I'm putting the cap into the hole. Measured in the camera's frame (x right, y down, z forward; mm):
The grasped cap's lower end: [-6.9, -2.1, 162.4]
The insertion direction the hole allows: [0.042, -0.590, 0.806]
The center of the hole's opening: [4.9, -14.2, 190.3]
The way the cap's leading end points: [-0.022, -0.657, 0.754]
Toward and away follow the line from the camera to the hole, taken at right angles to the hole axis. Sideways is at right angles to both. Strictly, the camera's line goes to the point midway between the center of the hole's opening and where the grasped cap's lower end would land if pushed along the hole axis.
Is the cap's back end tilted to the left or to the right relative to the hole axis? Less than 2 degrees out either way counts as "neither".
Right
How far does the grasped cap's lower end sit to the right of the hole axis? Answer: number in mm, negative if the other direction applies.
-11
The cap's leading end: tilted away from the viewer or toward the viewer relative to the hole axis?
Toward
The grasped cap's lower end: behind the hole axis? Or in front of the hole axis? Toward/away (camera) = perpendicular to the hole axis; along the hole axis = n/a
In front
